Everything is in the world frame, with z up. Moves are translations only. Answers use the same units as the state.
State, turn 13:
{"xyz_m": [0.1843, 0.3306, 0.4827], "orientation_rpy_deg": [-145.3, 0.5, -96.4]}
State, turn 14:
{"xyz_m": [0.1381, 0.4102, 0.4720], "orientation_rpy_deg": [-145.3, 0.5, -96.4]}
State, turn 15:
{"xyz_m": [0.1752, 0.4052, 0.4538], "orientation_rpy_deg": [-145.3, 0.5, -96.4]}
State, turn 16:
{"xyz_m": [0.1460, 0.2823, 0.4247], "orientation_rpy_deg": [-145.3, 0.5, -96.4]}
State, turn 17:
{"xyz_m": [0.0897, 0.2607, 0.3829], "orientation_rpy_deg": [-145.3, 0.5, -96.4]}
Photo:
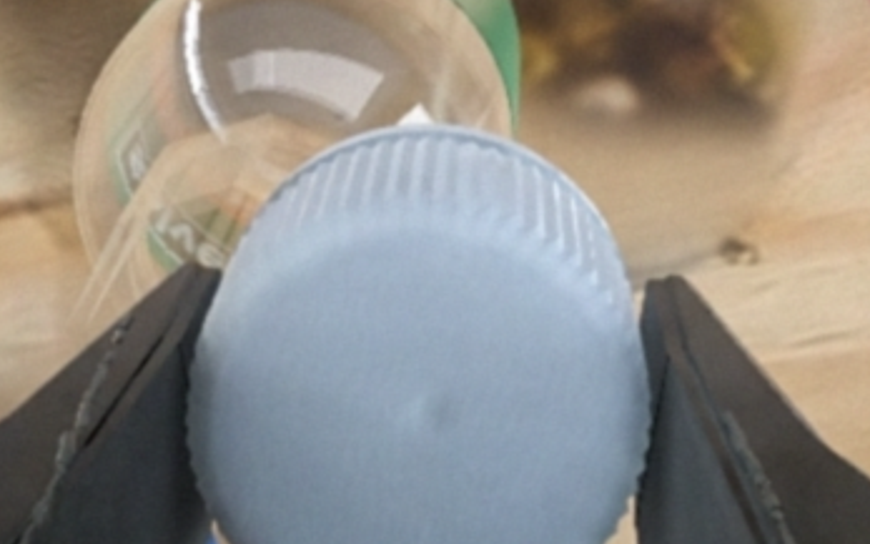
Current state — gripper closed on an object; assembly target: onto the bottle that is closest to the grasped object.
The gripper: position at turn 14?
[0.1381, 0.4102, 0.4720]

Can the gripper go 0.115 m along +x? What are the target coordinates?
[0.2047, 0.2607, 0.3829]
